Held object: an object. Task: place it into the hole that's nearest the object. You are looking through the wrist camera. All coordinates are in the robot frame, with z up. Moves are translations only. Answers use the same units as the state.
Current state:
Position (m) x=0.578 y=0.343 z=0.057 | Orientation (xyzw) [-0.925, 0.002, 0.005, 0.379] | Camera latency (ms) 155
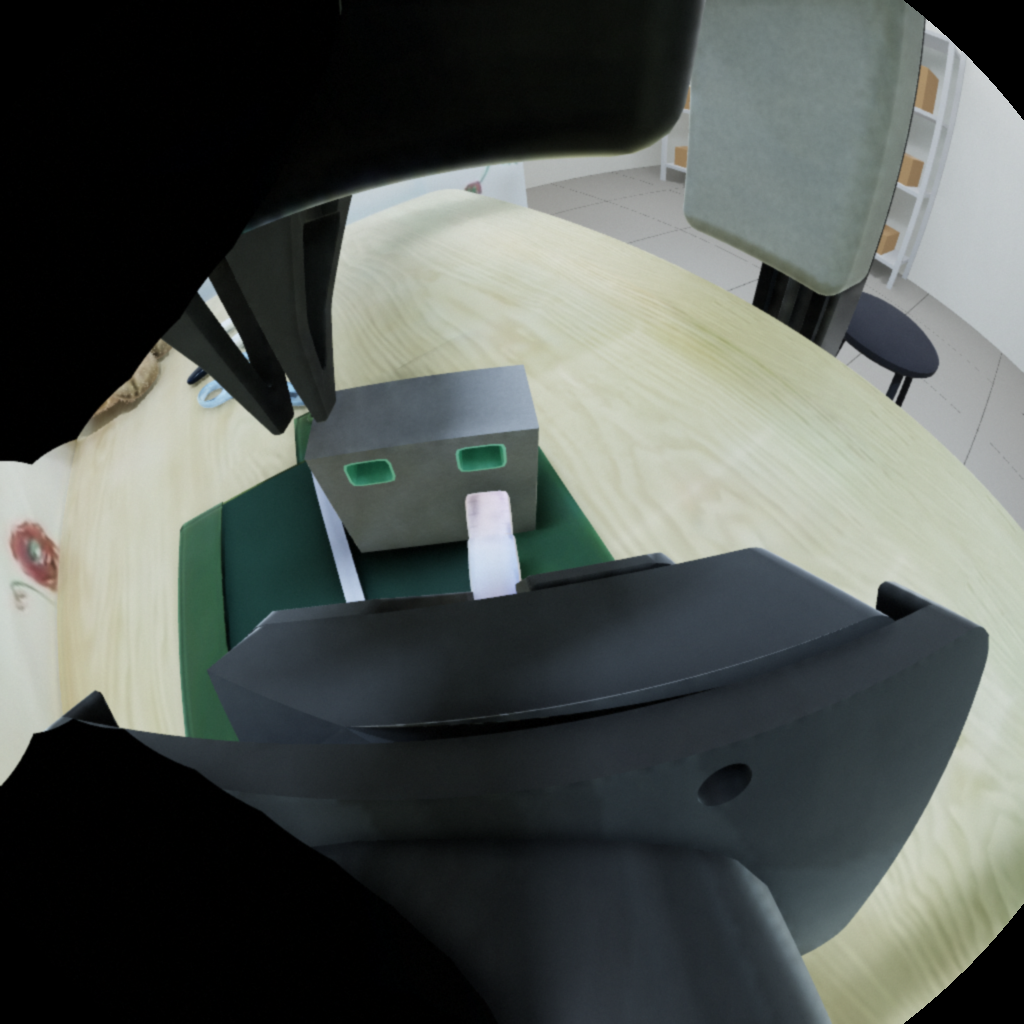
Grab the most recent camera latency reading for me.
155 ms
